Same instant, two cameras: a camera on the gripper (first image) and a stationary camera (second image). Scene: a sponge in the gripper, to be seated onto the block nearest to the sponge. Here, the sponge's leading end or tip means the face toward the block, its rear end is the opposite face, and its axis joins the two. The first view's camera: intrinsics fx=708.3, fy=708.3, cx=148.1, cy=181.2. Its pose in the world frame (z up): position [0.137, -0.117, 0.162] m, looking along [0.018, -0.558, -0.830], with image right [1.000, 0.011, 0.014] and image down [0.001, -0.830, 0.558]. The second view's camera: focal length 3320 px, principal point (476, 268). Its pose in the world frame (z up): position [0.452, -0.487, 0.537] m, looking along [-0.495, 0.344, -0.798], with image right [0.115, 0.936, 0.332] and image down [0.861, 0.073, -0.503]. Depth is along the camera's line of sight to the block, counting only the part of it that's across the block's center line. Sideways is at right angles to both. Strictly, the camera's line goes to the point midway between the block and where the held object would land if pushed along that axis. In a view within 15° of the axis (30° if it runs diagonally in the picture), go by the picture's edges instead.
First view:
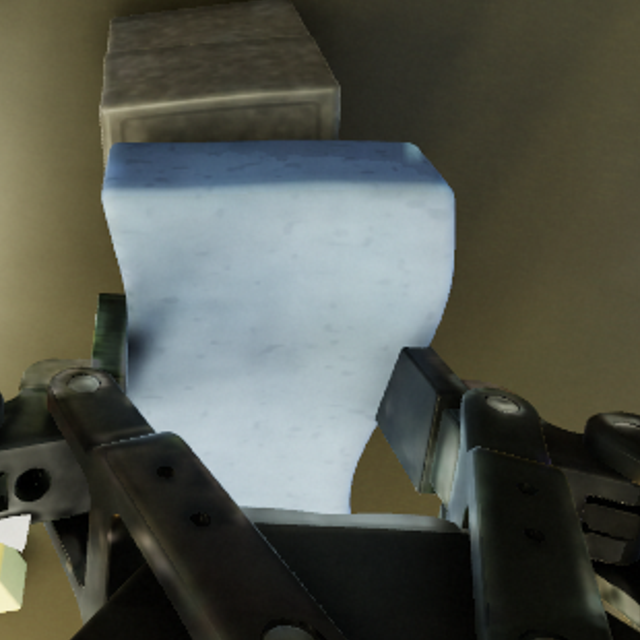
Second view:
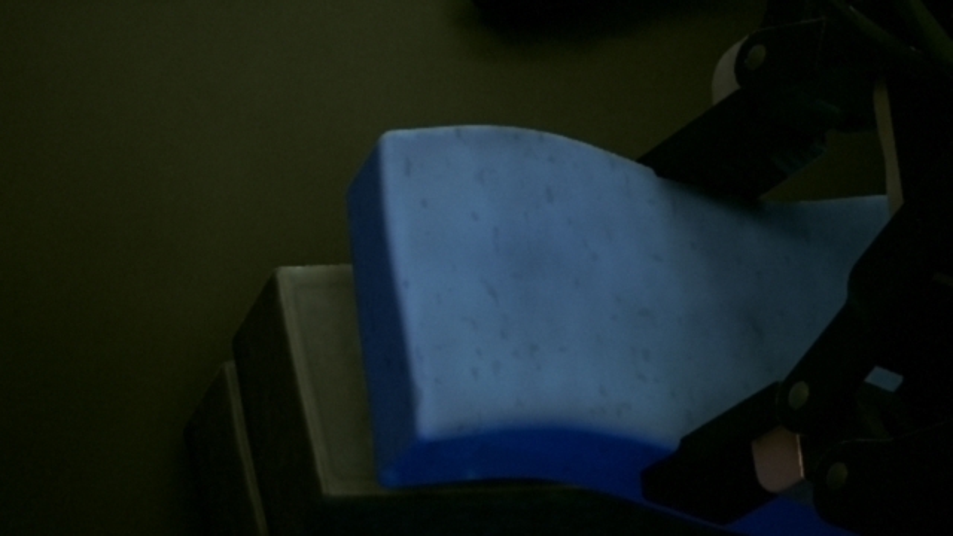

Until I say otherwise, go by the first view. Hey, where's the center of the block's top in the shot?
(227, 317)
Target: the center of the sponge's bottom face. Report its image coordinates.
(241, 336)
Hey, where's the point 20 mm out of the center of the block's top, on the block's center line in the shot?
(237, 380)
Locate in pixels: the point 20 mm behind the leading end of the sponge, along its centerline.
(252, 400)
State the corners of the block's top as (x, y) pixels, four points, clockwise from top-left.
(94, 104), (345, 82), (318, 462), (149, 473)
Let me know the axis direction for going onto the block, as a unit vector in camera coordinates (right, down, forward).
[-0.01, -0.56, 0.83]
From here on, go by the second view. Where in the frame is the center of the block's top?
(609, 372)
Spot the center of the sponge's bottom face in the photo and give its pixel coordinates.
(628, 366)
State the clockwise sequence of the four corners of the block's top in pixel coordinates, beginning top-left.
(270, 261), (865, 252), (935, 479), (322, 507)
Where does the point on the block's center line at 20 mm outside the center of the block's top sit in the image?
(649, 320)
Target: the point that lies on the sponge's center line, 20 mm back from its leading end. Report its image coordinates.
(674, 313)
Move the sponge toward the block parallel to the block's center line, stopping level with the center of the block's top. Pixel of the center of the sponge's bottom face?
(614, 384)
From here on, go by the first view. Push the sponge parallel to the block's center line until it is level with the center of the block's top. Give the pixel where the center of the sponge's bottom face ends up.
(237, 315)
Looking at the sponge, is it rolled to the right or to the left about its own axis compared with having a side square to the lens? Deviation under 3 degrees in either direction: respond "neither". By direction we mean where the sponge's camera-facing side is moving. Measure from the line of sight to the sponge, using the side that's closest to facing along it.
Right
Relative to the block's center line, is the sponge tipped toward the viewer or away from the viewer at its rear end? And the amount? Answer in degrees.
Toward, 3 degrees
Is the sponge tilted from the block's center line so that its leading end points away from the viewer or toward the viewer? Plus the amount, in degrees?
Away, 3 degrees
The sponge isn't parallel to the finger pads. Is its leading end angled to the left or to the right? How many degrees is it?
0 degrees
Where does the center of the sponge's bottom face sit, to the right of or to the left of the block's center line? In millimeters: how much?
Right, 3 mm
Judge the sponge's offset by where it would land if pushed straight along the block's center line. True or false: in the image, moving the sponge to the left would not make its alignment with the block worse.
True
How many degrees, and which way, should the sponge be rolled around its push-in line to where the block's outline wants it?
9° counterclockwise.
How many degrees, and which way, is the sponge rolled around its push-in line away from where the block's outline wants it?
9° clockwise.
